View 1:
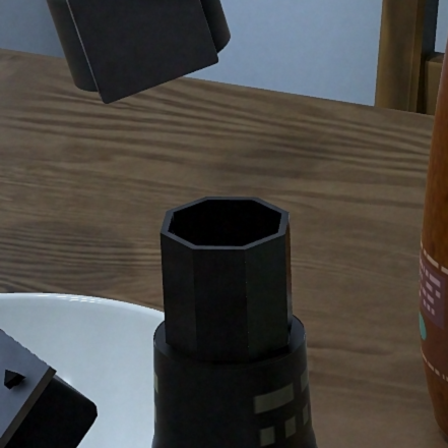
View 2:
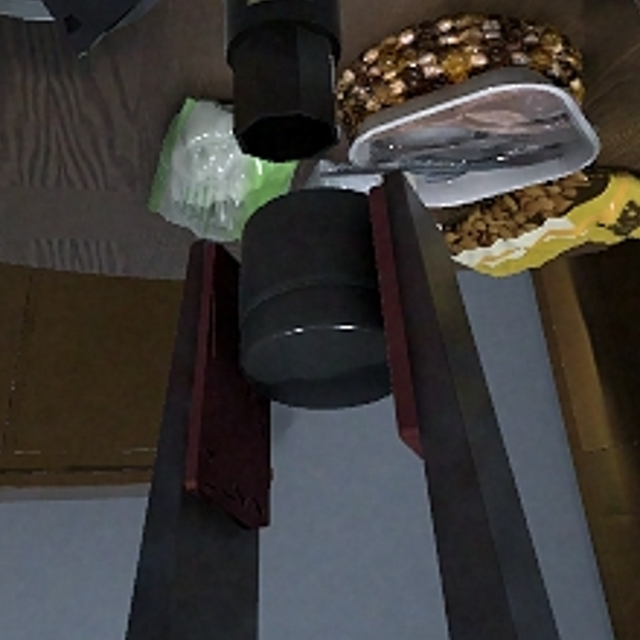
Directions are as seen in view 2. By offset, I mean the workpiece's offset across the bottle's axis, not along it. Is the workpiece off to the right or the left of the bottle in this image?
The right
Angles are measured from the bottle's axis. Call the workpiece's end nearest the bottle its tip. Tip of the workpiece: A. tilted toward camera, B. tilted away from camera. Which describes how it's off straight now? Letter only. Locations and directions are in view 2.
B
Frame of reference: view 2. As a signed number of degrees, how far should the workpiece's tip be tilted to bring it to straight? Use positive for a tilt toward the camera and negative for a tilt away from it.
+15°
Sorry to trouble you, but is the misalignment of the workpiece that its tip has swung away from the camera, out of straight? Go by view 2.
Yes
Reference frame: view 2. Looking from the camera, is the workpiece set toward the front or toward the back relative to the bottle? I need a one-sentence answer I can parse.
It is set toward the front.
